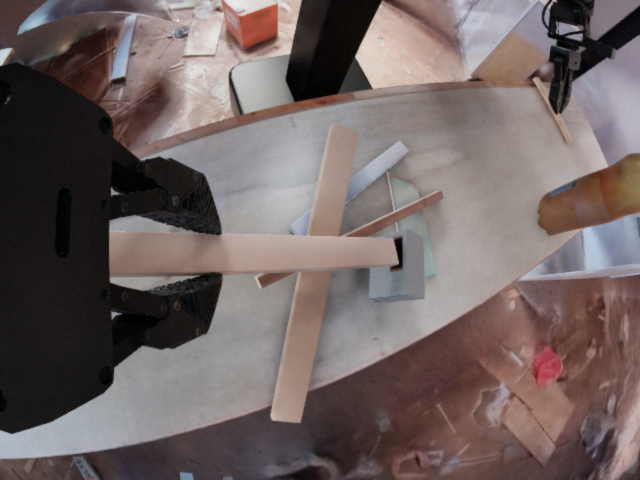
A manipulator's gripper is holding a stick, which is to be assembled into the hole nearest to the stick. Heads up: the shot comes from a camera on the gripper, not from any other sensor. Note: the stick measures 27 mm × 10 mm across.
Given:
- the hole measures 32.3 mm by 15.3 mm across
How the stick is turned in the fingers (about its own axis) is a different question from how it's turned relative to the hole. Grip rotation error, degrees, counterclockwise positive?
+14°
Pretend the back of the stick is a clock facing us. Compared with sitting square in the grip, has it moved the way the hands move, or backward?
It has moved backward, 14°.
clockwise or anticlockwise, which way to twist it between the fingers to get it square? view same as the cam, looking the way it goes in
clockwise
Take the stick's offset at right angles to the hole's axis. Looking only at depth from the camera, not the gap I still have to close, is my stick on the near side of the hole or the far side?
It's on the near side.
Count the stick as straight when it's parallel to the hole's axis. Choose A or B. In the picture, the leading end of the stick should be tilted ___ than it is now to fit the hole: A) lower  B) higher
A
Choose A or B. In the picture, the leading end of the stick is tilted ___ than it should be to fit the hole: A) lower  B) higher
B
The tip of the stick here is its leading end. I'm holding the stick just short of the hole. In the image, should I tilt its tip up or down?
Down
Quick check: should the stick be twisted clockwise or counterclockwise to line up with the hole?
clockwise
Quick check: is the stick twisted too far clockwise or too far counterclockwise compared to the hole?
counterclockwise
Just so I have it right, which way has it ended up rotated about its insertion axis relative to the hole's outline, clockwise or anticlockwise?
Anticlockwise
